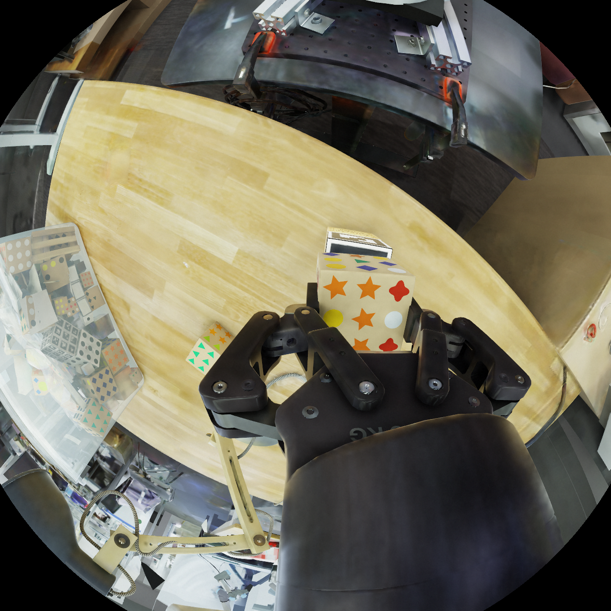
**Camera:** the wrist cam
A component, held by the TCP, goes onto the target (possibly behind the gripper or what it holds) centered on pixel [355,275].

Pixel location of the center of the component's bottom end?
(350, 288)
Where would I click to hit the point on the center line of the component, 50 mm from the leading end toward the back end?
(362, 314)
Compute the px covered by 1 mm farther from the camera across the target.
1.1
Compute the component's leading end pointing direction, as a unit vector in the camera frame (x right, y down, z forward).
[0.03, -0.38, 0.93]
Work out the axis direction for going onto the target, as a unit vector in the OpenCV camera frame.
[0.10, -0.39, 0.92]
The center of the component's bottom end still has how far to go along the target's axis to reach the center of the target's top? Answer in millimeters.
Unclear from this far: about 5 to 27 mm. A closer look would help.
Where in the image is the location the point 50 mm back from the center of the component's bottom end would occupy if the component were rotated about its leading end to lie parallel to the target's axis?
(356, 315)
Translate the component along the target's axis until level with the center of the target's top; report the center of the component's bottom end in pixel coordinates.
(349, 284)
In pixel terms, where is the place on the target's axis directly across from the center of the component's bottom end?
(356, 278)
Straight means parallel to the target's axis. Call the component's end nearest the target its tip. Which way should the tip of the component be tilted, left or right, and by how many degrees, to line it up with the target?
Right, 4 degrees
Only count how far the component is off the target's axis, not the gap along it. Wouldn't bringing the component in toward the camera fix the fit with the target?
Yes
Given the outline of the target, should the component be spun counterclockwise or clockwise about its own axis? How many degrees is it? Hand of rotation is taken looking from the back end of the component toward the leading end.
clockwise, 4°
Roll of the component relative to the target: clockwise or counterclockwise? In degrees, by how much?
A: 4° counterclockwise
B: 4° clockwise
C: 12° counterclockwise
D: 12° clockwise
A
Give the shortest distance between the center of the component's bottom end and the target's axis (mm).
9 mm
